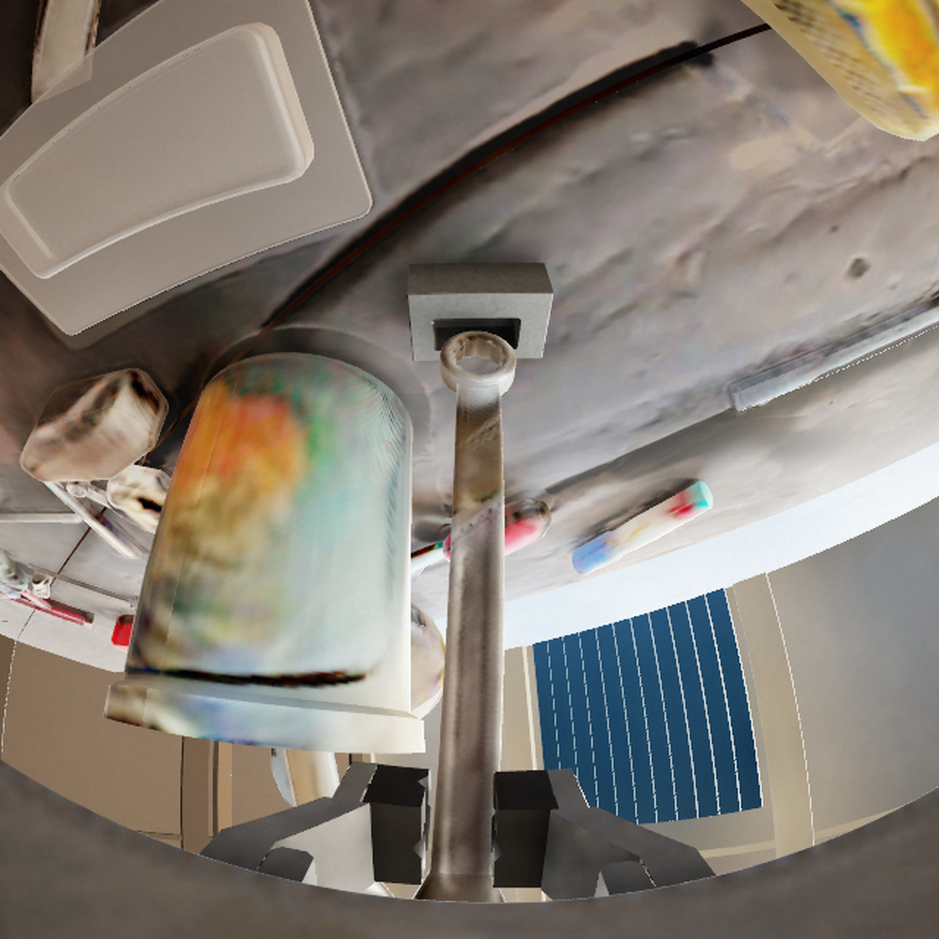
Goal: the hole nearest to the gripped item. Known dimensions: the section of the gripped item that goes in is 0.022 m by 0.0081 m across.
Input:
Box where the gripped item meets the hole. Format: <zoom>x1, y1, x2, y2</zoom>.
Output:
<zoom>340, 270, 630, 560</zoom>
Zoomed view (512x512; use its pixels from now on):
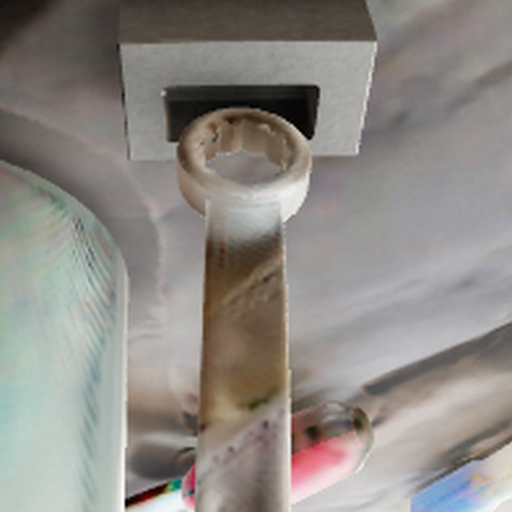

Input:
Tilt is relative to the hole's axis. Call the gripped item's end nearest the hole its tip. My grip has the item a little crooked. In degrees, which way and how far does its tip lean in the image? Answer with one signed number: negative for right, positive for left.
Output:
-5°

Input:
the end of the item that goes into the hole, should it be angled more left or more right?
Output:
left

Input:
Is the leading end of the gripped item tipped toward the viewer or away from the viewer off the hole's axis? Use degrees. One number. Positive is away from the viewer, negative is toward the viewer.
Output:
1

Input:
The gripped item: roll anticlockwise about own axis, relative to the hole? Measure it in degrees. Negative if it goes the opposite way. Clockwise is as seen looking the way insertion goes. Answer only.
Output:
-1

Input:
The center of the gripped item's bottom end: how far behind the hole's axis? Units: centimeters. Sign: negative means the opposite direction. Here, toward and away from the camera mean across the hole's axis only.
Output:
-0.05
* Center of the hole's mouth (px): (241, 113)
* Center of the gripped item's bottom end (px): (242, 122)
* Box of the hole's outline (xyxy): [162, 84, 321, 143]
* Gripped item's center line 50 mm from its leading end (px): (234, 364)
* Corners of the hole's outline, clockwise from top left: (162, 86), (321, 84), (314, 140), (164, 143)
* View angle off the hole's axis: 41°
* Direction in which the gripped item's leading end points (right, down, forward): [0.03, -0.84, 0.54]
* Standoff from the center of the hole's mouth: 0.30 cm
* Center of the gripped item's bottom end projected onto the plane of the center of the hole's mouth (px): (241, 111)
